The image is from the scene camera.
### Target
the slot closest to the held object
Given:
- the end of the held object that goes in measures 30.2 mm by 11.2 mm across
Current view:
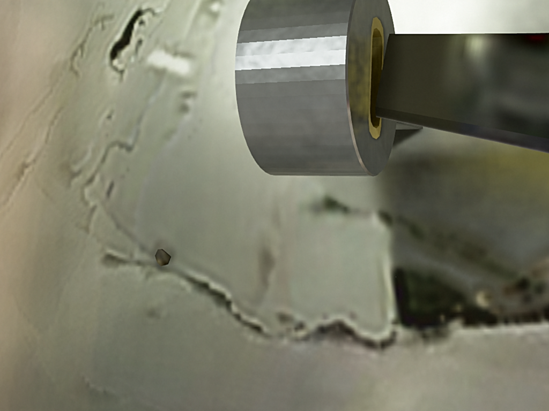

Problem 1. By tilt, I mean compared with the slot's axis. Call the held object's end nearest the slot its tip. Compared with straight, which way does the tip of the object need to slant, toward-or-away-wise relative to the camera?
Away from the camera

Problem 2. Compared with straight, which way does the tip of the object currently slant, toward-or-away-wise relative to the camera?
Toward the camera

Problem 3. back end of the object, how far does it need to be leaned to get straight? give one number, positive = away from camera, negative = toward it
-7°

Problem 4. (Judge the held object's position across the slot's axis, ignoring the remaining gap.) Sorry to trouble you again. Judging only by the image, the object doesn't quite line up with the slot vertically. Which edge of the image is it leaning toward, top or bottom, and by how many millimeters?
Top, 0.8 mm

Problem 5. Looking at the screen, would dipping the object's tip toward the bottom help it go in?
Yes
